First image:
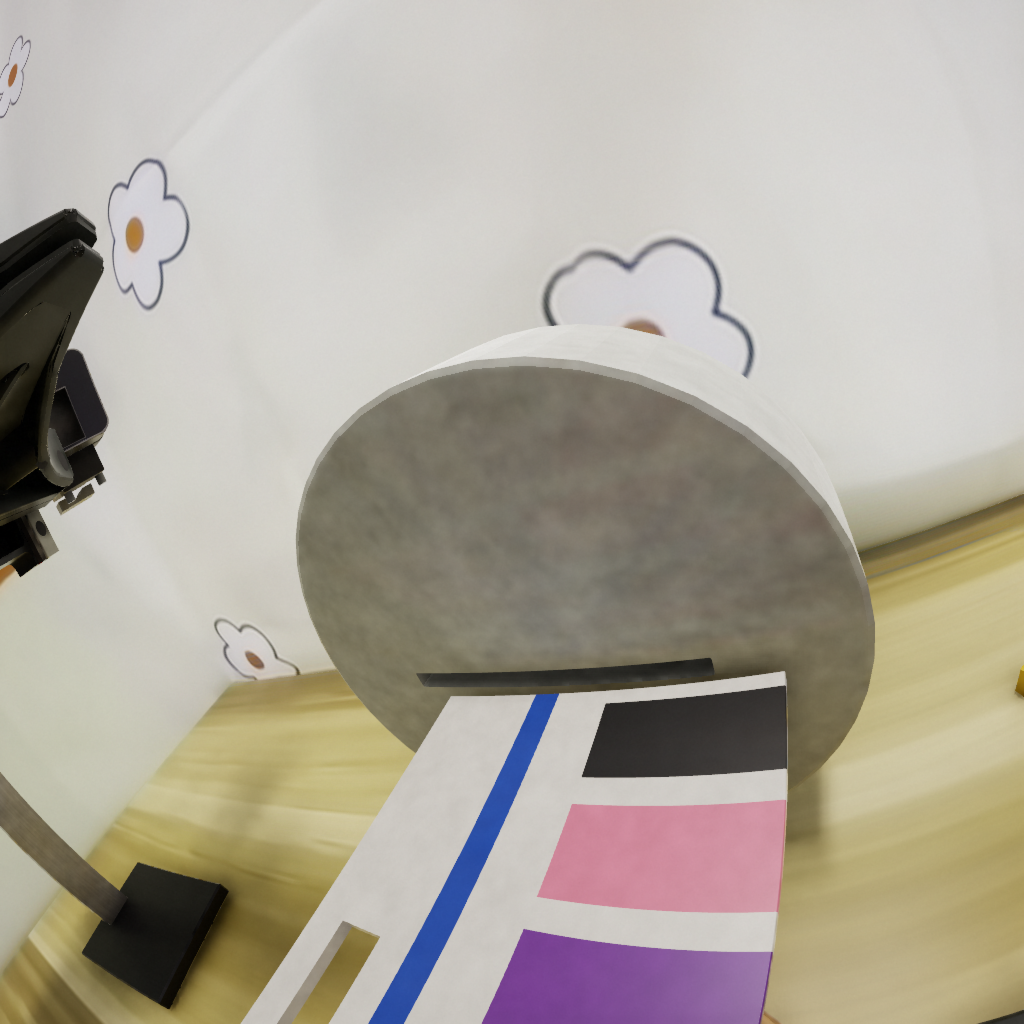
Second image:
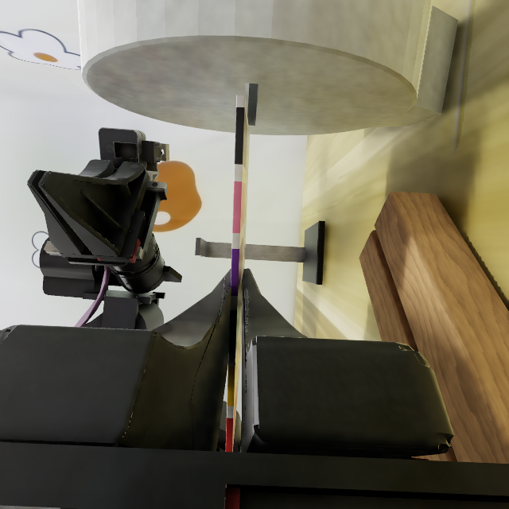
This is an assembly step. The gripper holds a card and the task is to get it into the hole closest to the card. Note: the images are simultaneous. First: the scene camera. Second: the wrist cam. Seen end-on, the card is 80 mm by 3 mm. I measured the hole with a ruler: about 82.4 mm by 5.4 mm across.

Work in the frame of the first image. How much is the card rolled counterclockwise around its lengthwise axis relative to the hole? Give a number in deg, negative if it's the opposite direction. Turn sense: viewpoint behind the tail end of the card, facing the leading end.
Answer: 1
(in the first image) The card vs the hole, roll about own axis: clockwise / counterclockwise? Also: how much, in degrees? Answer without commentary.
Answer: Counterclockwise, 1°
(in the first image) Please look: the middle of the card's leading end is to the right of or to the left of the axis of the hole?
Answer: Right
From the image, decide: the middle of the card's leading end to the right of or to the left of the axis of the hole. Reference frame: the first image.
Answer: Right
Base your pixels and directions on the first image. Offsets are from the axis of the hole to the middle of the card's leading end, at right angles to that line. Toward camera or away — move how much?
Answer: 11.9 mm away from the camera.
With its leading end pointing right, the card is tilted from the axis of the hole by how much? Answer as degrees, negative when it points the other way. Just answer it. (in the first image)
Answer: -1
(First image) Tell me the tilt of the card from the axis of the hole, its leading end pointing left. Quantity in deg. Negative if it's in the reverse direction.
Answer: 1
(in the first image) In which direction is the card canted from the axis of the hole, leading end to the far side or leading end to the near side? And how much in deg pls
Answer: 0°
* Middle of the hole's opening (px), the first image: x=546, y=678
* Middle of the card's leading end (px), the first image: x=599, y=695
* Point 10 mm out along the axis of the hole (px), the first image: x=532, y=707
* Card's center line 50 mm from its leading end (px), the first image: x=519, y=907
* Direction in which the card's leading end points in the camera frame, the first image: [0.35, -0.48, 0.81]
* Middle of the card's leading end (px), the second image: x=244, y=120
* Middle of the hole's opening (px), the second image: x=251, y=109
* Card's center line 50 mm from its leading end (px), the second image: x=241, y=225
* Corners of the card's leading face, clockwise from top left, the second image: x=236, y=94, x=245, y=95, x=249, y=135, x=244, y=135
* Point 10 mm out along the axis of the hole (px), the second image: x=250, y=130
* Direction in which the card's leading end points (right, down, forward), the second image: [0.05, -0.98, -0.21]
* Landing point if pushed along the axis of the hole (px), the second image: x=245, y=100
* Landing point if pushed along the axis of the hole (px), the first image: x=608, y=667
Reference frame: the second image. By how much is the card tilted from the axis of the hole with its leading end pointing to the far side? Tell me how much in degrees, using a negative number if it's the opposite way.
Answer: 1
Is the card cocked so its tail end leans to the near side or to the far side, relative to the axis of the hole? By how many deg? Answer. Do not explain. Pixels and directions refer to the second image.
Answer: Near side, 1°
